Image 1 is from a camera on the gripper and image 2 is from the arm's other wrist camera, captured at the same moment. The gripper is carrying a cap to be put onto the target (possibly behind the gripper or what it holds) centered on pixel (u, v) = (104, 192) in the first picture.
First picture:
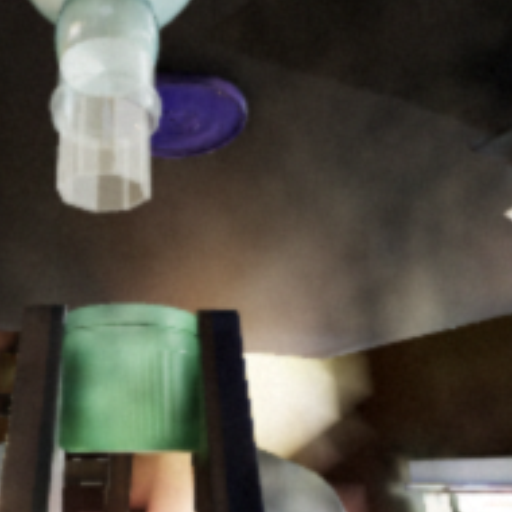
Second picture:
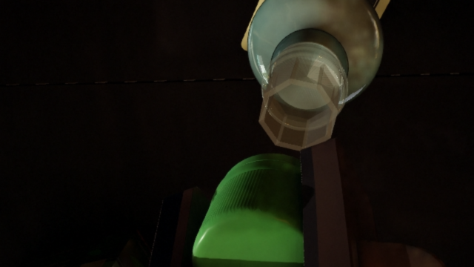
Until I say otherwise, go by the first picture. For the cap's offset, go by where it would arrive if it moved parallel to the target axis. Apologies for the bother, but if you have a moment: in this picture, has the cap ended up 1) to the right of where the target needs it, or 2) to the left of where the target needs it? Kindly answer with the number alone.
1
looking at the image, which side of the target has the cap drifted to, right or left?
right
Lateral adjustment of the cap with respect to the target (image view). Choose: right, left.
Left
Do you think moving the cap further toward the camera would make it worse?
Yes
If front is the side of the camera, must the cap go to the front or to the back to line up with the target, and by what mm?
To the back, 7 mm.
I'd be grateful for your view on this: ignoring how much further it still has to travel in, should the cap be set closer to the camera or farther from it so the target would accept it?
farther
